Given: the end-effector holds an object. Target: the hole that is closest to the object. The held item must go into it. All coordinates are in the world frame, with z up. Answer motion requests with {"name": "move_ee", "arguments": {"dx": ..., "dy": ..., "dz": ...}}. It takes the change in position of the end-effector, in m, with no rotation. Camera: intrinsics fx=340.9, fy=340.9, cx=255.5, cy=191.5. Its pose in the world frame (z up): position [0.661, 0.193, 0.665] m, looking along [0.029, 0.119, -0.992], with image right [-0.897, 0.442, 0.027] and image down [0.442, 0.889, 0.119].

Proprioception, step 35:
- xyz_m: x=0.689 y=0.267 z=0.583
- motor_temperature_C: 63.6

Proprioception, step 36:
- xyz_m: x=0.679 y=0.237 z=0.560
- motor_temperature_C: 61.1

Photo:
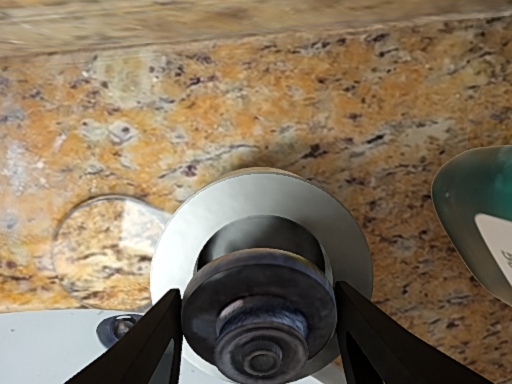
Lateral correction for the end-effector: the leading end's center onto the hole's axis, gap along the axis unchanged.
{"name": "move_ee", "arguments": {"dx": -0.003, "dy": -0.003, "dz": 0.000}}
